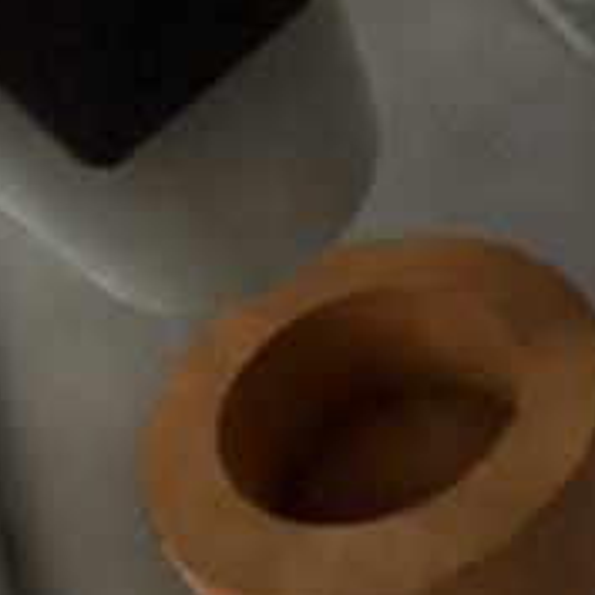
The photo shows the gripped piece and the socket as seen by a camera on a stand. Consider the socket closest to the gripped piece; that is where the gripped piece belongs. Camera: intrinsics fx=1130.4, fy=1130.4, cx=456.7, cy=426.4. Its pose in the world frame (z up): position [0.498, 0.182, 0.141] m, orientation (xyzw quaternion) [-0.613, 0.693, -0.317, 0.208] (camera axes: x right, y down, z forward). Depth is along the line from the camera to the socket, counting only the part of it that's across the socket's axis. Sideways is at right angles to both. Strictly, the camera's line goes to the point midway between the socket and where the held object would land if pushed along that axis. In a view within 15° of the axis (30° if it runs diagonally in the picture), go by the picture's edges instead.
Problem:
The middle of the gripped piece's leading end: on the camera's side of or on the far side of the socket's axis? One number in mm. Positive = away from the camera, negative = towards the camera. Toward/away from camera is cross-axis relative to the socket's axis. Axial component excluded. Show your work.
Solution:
Leading end at (226, 173), socket at (366, 395)
Gap along the axis ≈ 35.1 mm
Pushed straight in, it lands at (328, 385)
Its miss has a component of 24.4 px away from the camera
Scale that way ≈ 5.25 px/mm
Offset = 24.4 / 5.25 = 4.6 mm
=> 4.6
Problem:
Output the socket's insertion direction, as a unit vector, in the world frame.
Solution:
[0.00, -0.33, -0.94]
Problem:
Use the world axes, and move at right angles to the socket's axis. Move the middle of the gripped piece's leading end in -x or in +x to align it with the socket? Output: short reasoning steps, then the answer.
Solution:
Move right ≈ 4.0 mm, along [0.20, -0.92, 0.33]
Move away from the camera ≈ -4.6 mm, along [0.98, 0.19, -0.07]
x: 4.0 × 0.2 + -4.6 × 0.98 = -3.7 mm
=> -x
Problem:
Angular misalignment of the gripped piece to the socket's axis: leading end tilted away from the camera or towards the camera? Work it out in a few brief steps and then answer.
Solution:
If it were straight, the gripped piece would be seen about 59° from end-on
It's seen about 46° from end-on
Its rear end leans 59 - 46 = 13° towards the camera, so its leading end points away from the camera
=> Away
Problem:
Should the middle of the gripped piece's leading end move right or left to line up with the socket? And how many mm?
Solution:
Right, 4.0 mm
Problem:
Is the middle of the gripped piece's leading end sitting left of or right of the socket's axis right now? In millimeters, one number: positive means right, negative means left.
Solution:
-4.0
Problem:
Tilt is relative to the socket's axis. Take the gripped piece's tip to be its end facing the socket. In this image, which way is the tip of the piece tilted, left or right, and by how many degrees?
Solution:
Right, 7 degrees
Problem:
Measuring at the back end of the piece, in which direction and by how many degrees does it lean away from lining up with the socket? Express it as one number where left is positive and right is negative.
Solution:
+7°
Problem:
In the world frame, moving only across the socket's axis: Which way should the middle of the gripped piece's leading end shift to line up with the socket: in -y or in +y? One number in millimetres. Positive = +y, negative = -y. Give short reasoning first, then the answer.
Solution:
Move right ≈ 4.0 mm, along [0.20, -0.92, 0.33]
Move away from the camera ≈ -4.6 mm, along [0.98, 0.19, -0.07]
y: 4.0 × -0.92 + -4.6 × 0.19 = -4.6 mm
=> -4.6
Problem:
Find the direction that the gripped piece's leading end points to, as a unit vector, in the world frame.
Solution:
[0.24, -0.39, -0.89]
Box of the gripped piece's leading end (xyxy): [76, 45, 384, 318]
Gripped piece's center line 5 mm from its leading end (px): (206, 144)
